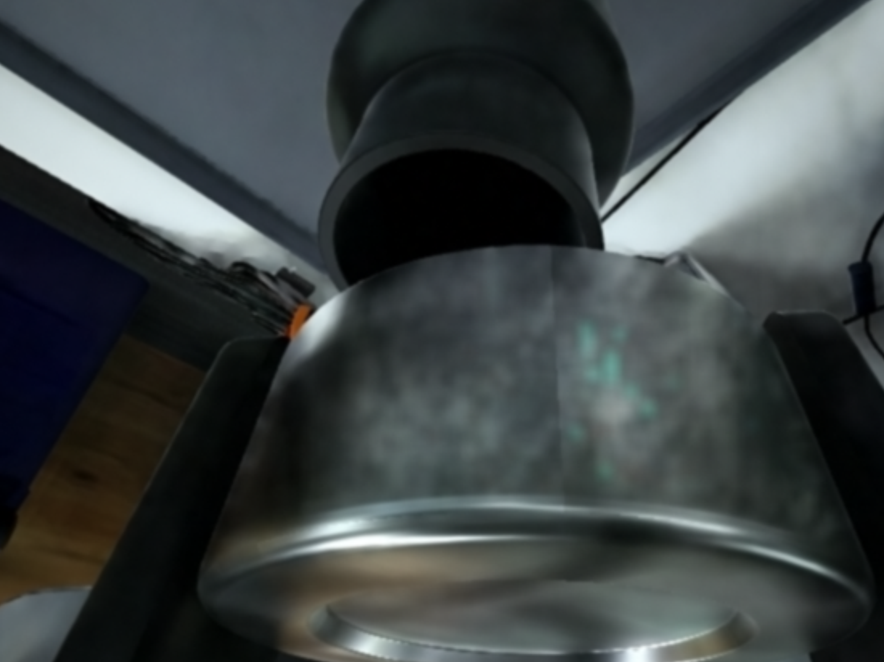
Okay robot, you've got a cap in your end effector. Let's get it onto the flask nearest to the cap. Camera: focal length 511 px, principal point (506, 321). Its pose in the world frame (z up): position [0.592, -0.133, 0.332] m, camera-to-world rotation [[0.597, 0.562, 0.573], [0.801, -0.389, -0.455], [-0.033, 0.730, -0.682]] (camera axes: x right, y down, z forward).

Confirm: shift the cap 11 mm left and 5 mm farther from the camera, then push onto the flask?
Yes. It's already straight, so go ahead.
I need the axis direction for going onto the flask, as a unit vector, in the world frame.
[0.00, 0.00, -1.00]
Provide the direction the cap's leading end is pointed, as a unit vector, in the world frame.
[-0.03, 0.00, -1.00]
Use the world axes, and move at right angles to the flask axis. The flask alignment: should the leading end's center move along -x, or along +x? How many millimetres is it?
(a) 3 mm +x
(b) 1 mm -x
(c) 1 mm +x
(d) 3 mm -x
d
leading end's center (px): (527, 424)
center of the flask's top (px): (461, 265)
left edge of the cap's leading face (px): (288, 411)
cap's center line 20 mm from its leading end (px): (529, 609)
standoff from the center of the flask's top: 34 mm
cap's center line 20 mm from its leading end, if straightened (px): (526, 607)
